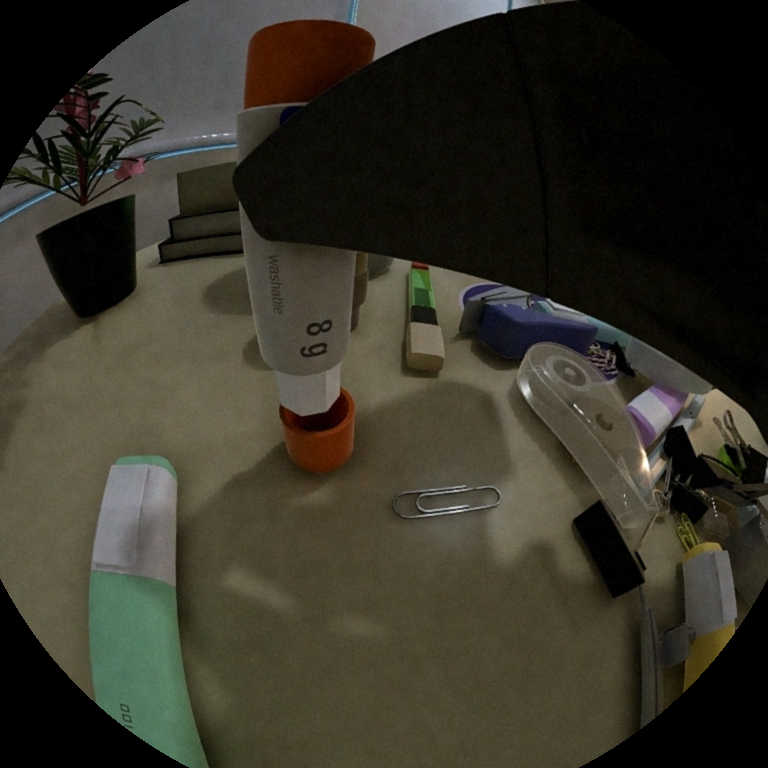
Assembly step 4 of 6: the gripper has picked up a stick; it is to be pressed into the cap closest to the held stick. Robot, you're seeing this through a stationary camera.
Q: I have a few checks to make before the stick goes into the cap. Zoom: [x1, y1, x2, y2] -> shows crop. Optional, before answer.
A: [180, 160, 480, 460]
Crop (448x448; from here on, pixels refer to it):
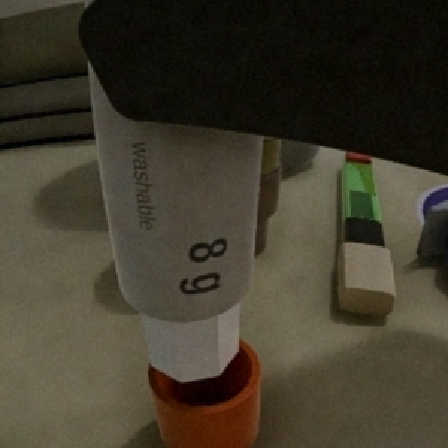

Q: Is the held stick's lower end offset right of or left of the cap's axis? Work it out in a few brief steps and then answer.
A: Lower end at (192, 344), cap at (204, 368)
Gap along the axis ≈ 5.7 mm
Pushed straight in, it lands at (194, 366)
Its miss has a component of 9.6 px left
Scale that way ≈ 5.29 px/mm
Offset = 9.6 / 5.29 = 1.8 mm
=> left

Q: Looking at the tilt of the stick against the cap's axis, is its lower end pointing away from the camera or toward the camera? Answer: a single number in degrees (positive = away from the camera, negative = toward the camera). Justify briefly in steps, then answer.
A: If it were straight, the stick would be seen about 47° from end-on
It's seen about 41° from end-on
Its rear end leans 47 - 41 = 6° toward the camera, so its lower end points away from the camera
=> 6

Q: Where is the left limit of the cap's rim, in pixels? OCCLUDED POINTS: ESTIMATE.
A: (155, 372)

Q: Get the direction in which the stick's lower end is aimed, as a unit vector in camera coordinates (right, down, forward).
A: [-0.13, 0.66, 0.74]

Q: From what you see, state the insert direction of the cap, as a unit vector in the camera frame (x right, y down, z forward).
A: [-0.10, 0.74, 0.66]

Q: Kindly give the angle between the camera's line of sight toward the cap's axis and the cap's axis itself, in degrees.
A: 44 degrees

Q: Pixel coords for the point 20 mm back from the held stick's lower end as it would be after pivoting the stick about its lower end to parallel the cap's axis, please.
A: (185, 247)
